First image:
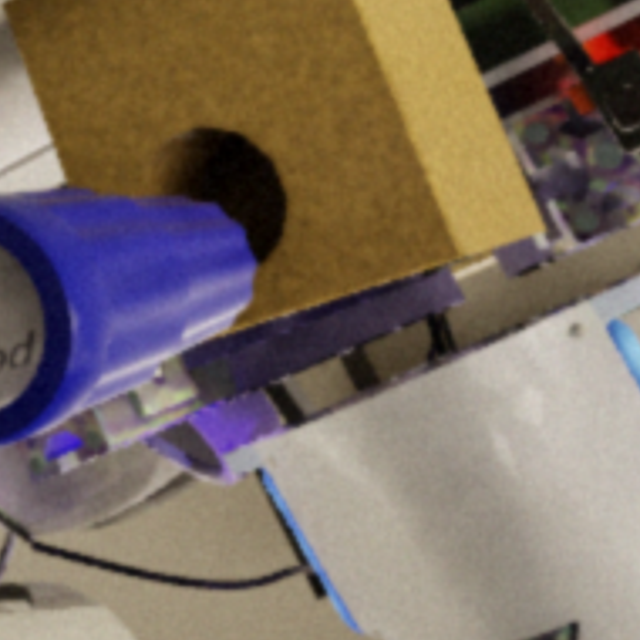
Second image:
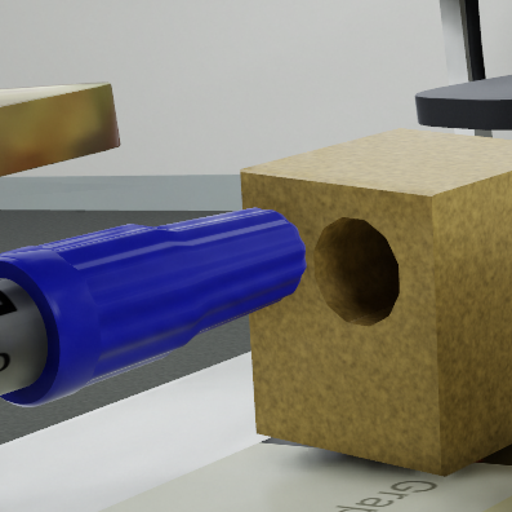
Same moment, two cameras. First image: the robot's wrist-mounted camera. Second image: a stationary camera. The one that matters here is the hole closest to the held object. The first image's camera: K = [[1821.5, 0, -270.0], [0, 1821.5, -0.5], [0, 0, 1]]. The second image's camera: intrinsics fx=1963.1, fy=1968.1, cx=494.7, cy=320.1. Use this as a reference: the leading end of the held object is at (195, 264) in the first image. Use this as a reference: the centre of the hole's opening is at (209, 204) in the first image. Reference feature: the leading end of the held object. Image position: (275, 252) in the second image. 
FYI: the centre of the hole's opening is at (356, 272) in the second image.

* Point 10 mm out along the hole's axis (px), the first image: (175, 209)
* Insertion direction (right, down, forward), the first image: [0.57, 0.04, 0.82]
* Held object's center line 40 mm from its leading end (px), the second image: (68, 314)
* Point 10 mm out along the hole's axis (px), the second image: (312, 286)
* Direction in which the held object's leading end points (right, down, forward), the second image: [0.57, -0.23, 0.79]
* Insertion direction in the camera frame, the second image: [0.58, -0.24, 0.78]
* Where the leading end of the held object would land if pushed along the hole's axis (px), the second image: (344, 230)
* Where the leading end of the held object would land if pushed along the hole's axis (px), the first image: (247, 253)
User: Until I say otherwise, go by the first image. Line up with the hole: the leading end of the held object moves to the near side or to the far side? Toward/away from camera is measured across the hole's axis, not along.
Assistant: Far side
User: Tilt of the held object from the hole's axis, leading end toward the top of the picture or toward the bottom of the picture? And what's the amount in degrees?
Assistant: Up, 1 deg
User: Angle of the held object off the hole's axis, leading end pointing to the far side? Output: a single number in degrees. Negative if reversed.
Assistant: 0
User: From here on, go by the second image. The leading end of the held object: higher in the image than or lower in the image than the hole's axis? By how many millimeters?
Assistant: Higher, 6 mm
